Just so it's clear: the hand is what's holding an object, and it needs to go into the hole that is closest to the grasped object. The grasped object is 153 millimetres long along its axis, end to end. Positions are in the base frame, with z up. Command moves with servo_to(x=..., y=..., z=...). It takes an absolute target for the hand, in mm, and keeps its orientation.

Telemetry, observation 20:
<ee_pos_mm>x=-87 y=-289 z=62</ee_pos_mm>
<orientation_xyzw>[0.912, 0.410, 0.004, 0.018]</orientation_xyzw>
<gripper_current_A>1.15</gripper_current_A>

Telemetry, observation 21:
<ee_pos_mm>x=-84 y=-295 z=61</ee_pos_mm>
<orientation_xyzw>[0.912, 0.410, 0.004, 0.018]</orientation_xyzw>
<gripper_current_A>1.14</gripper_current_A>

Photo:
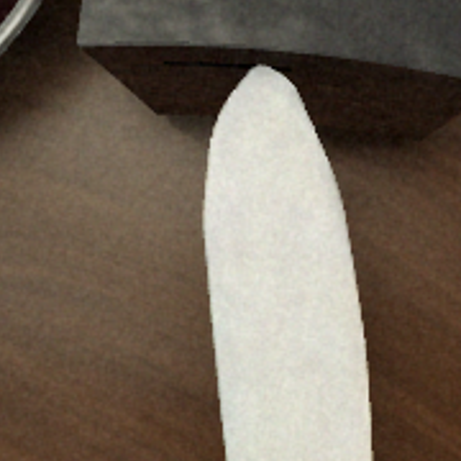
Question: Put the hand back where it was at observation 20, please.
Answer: servo_to(x=-87, y=-289, z=62)
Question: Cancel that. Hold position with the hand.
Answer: servo_to(x=-84, y=-295, z=61)
